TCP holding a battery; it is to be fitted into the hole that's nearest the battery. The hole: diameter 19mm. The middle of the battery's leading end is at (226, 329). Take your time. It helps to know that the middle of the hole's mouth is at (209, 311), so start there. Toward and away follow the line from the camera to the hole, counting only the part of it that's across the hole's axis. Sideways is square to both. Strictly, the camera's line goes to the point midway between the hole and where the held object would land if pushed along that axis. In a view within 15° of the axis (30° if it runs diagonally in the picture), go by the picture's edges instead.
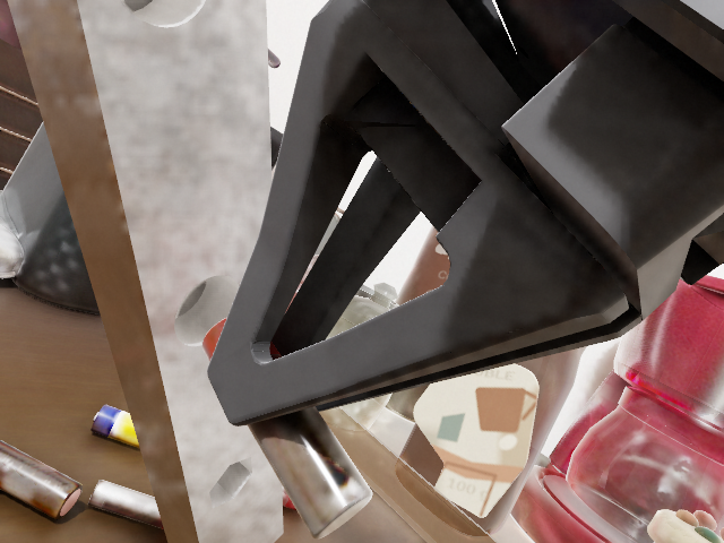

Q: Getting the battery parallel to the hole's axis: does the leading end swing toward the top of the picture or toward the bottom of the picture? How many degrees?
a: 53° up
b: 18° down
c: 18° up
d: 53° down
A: b

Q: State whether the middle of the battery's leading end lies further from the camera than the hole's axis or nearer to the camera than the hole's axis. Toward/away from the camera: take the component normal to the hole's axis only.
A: Further

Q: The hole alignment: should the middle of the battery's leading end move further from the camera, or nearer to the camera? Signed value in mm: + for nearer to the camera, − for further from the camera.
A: 2.3

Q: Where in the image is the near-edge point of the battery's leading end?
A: (212, 320)

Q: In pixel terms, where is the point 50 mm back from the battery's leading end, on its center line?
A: (344, 516)

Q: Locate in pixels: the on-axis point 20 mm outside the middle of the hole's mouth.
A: (266, 352)

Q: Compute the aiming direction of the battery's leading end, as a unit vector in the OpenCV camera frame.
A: [-0.58, -0.68, 0.45]

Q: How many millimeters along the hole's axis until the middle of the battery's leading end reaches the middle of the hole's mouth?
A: 5.6 mm

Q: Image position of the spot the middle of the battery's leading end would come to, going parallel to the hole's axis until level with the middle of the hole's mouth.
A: (211, 318)
